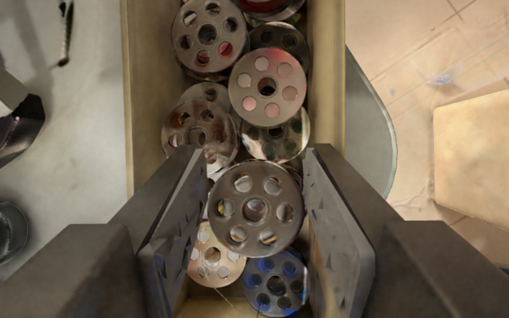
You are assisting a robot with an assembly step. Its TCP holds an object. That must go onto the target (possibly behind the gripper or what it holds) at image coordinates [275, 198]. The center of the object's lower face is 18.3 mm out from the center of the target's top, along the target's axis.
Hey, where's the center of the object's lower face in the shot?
[256, 201]
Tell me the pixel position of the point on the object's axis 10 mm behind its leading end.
[255, 209]
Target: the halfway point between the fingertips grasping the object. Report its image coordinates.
[255, 172]
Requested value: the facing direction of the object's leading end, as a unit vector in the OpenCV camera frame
[0.02, -0.06, 1.00]
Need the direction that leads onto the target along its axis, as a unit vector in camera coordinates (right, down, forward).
[0.08, -0.02, 1.00]
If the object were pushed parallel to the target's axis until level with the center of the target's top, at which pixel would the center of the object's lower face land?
[260, 192]
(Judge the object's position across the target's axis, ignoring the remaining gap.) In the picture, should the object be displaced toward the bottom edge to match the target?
Yes
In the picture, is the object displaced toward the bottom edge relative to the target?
No
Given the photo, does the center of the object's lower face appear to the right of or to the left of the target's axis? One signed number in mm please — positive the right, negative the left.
-6
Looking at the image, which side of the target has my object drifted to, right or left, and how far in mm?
Left, 6 mm
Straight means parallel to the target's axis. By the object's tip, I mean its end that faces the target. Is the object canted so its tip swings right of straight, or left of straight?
Left
